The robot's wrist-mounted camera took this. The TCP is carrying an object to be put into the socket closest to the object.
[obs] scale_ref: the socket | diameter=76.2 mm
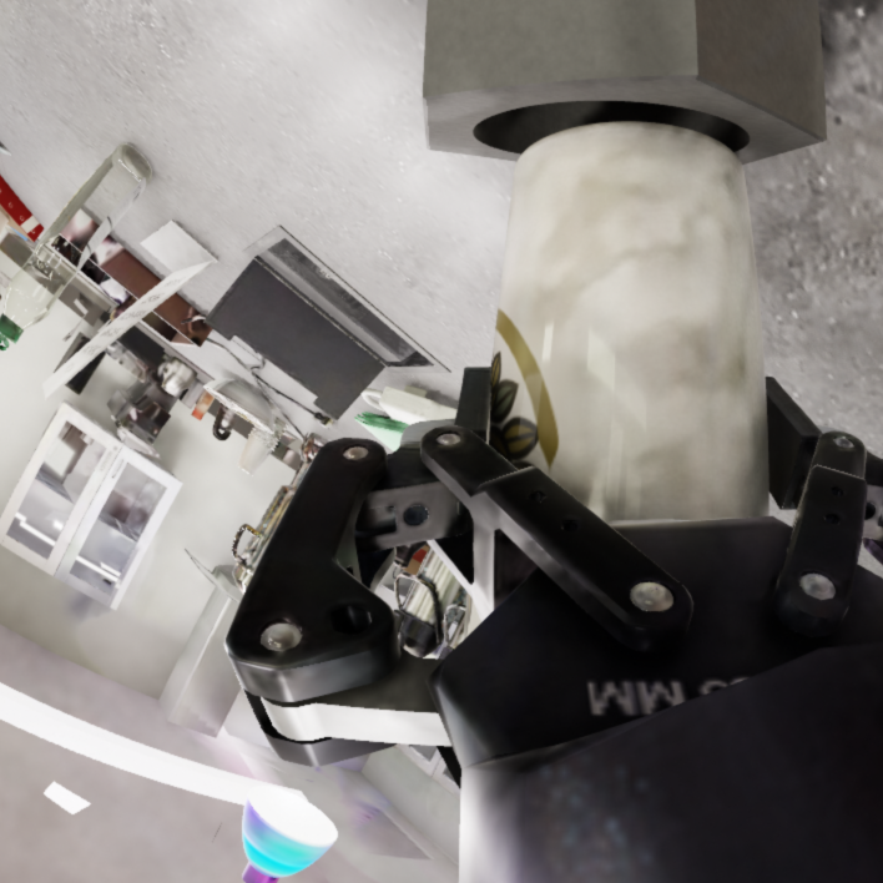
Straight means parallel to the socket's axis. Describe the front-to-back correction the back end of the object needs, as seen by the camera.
Leaning away from the camera

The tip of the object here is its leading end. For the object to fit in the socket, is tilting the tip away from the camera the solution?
No

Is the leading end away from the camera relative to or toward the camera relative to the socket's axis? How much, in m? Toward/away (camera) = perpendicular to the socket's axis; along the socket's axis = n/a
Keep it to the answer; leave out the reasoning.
away, 0.007 m

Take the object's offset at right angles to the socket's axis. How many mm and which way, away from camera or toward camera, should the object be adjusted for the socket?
7 mm toward the camera.

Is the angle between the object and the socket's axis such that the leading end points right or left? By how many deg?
left, 1.2 degrees

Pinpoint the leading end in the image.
(628, 167)

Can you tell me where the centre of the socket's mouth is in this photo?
(611, 138)

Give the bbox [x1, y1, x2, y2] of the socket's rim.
[473, 100, 750, 162]

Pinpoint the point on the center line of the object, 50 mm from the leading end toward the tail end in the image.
(628, 338)

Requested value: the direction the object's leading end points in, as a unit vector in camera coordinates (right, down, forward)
[0.03, -1.00, 0.03]

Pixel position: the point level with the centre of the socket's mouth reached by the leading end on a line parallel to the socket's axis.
(629, 144)

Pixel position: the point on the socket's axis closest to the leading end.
(611, 161)
